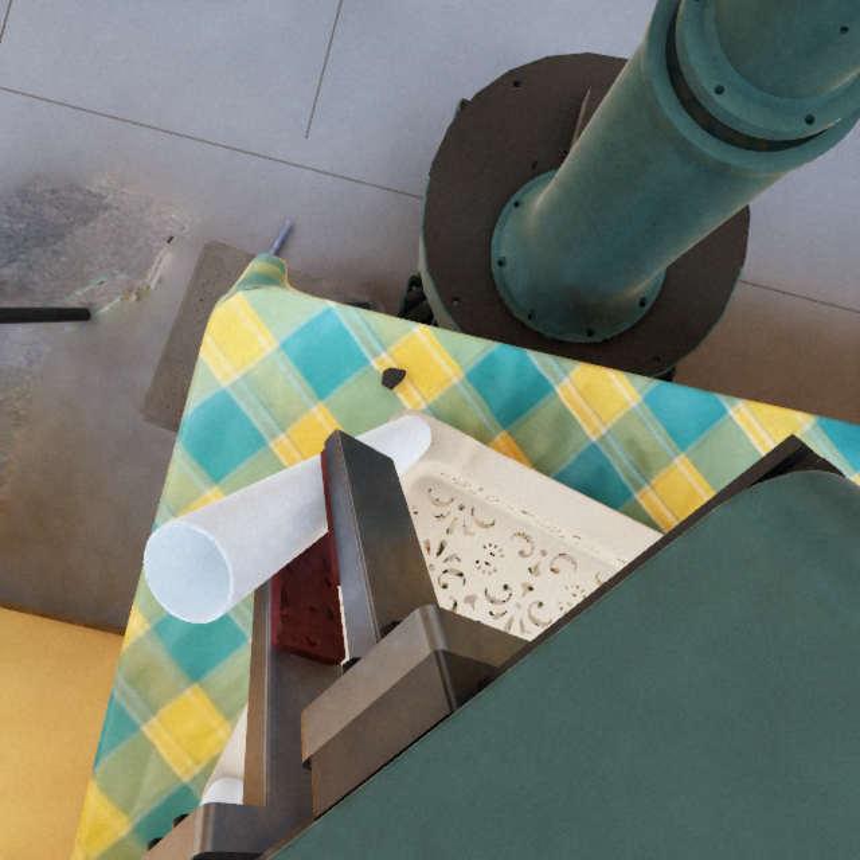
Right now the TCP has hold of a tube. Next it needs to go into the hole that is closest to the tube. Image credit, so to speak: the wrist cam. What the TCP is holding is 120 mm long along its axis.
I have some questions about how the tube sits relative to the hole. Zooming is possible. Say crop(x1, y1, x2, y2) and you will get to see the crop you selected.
crop(370, 350, 510, 490)
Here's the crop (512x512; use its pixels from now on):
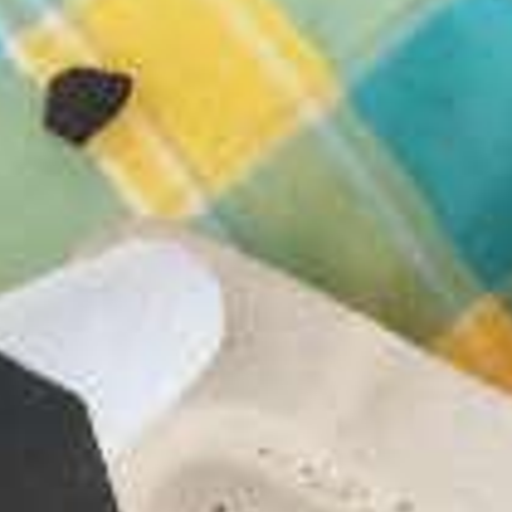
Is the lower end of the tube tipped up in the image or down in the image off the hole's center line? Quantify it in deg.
Up, 11°
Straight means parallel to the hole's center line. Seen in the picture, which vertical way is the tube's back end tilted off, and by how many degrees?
Down, 11°
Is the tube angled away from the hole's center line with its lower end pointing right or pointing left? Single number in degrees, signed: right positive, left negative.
18
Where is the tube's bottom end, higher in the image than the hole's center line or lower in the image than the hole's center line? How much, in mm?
Lower, 0.2 mm
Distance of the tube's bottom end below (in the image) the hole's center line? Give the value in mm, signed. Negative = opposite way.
0.2
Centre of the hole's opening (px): (148, 314)
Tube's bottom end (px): (153, 315)
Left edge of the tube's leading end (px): (84, 311)
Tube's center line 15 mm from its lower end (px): (105, 345)
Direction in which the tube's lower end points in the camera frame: [0.28, -0.18, 0.94]
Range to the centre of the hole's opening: 20.8 cm
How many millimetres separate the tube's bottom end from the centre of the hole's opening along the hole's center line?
Unclear from nearly end-on: roughly 0 to 9 mm. A side view would help.
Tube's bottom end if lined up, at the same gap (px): (147, 314)
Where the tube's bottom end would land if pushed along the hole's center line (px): (153, 316)
